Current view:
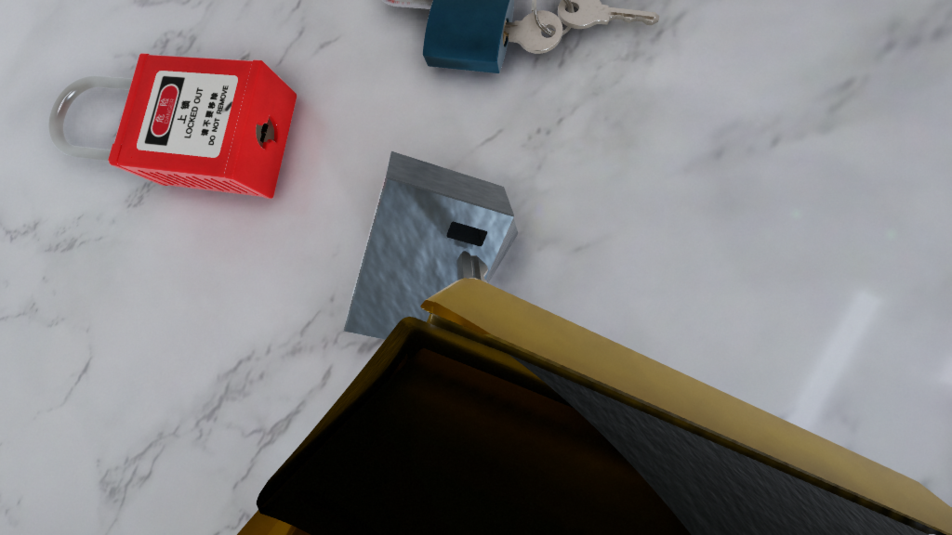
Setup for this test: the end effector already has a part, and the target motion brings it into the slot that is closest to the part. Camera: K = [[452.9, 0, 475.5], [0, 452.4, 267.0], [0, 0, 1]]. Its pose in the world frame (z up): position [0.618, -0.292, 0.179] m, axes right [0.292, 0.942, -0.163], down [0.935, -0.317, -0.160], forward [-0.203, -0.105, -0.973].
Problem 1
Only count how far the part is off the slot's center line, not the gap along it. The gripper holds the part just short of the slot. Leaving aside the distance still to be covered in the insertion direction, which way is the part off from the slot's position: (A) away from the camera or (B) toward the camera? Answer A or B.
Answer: A
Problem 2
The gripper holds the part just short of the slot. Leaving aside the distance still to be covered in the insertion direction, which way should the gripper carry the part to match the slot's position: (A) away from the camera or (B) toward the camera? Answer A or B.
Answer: B
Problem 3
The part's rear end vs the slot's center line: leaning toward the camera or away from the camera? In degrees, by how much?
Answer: 0°
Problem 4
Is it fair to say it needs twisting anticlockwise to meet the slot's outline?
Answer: Yes
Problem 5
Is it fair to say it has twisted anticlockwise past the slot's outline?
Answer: No
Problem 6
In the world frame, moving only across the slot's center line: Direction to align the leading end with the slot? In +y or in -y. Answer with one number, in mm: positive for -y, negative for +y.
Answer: -0.9
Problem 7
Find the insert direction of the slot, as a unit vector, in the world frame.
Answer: [-0.70, 0.00, -0.71]
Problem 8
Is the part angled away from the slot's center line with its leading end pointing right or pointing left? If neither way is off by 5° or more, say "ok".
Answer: ok
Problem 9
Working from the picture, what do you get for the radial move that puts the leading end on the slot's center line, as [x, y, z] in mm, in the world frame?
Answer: [-2.5, 0.9, 2.5]
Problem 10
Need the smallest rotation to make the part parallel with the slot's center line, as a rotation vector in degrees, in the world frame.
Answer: [0, 0, 0]
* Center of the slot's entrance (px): (467, 234)
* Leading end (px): (469, 255)
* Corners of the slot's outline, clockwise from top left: (451, 221), (488, 231), (481, 246), (445, 237)
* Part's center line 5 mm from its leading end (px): (471, 270)
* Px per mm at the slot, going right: 5.3
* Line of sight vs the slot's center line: 29°
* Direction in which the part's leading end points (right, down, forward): [-0.08, -0.55, 0.83]
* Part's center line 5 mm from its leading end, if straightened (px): (471, 270)
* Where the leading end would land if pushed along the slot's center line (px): (468, 250)
